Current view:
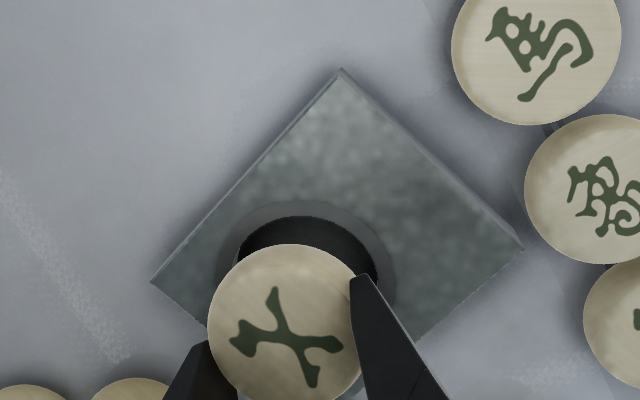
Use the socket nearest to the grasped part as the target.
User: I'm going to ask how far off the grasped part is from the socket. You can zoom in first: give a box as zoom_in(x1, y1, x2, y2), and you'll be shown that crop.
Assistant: zoom_in(150, 120, 430, 400)
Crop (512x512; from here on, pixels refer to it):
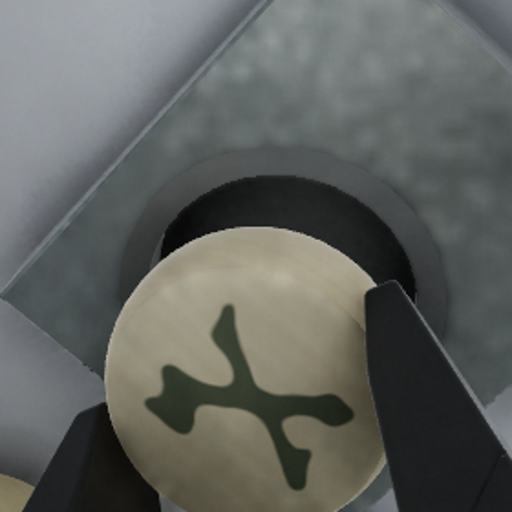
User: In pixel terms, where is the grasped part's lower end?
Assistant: (267, 354)
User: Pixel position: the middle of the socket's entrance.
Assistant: (281, 301)
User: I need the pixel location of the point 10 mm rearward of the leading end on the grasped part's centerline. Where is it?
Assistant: (251, 389)
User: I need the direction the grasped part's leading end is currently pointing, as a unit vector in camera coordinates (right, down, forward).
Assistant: [0.15, -0.24, 0.96]
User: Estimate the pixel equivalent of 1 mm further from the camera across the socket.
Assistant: 6.3
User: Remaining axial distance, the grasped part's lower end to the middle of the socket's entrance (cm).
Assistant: 1.79 cm
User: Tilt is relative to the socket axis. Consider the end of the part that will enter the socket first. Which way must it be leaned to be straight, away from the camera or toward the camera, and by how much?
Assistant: Toward the camera, 4°
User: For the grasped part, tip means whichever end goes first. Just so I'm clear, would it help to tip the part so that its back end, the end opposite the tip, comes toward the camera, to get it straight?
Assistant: No
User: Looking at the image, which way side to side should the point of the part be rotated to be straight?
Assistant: Left
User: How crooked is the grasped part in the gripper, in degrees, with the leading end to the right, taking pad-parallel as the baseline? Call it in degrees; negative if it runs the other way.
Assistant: 0
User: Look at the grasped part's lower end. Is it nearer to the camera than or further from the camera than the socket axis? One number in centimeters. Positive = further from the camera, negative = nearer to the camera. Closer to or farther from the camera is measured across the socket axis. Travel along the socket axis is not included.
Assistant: -0.16
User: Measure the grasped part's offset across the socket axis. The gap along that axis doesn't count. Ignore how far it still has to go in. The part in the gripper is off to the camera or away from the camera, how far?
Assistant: To the camera, 1.6 mm.
